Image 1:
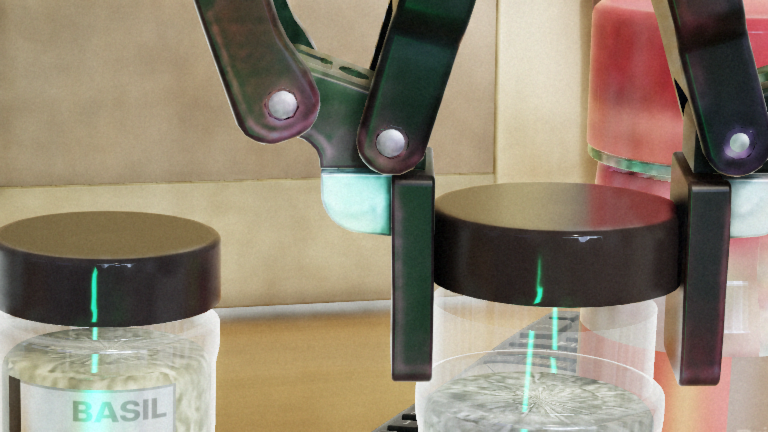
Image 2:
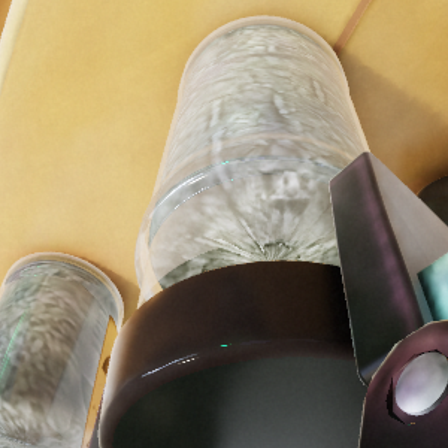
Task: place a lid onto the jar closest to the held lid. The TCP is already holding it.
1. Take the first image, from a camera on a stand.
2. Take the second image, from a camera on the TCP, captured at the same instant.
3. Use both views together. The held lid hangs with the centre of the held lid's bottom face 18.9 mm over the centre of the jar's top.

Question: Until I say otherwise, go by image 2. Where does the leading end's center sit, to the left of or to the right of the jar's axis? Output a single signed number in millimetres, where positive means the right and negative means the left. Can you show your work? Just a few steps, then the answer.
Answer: Leading end at x=274, y=382, jar at x=271, y=280
Gap along the axis ≈ 18.9 mm
Pushed straight on, it lands at x=269, y=289
Its miss has a component of 2.2 px to the left
Scale that way ≈ 6.25 px/mm
Offset = 2.2 / 6.25 = 0.4 mm
Final answer: -0.4
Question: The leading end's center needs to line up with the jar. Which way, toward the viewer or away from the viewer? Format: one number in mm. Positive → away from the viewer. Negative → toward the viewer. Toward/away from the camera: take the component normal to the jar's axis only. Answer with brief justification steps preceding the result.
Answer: Image 2: leading end at x=274, y=382, jar at x=271, y=280
Image 1: leading end at x=554, y=276, jar at x=540, y=380
Let g be the gap along the axis, d the offset away from image 2's camera, and s the offset to the right in image 2
s ≈ -0.4 mm
In image 2 it looks 14.3 mm out along the axis: 0.67 g + 0.74 d = 14.3
In image 1 it looks 18.5 mm out along the axis: 0.96 g + 0.23 d + 0.18 s = 18.5
Solving: g = 18.8 mm, d = 2.3 mm
Final answer: -2.3
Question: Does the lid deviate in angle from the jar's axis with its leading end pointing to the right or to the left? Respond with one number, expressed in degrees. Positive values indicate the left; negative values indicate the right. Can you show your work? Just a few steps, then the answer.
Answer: Leading end at x=274, y=382
10 mm back along its center line: x=279, y=442
If it were straight, that would be at x=278, y=443
The difference has a component of 1.3 px to the right
At about 7.99 px/mm, that's 1.3 / 7.99 = 0.2 mm
Its rear end leans asin(0.2 / 10) = 1° that way, so its leading end points to the left
Final answer: 1
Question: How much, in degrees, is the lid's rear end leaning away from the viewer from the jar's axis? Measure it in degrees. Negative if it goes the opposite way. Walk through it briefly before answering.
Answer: Leading end at x=274, y=382
10 mm back along its center line: x=279, y=442
If it were straight, that would be at x=278, y=443
The difference has a component of 0.5 px toward the viewer
At about 3.97 px/mm, that's 0.5 / 3.97 = 0.1 mm
Its rear end leans asin(0.1 / 10) = 1° that way, so its leading end points away from the viewer
Final answer: -1
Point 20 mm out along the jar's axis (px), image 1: x=545, y=271
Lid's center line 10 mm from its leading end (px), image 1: x=555, y=220
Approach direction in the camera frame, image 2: [-0.08, -0.49, 0.87]
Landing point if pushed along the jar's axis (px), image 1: x=549, y=379
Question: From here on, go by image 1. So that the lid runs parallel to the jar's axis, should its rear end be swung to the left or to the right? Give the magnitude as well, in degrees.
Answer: 1 degree right
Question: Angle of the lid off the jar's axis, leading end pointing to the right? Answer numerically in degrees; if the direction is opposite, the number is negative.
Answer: 1
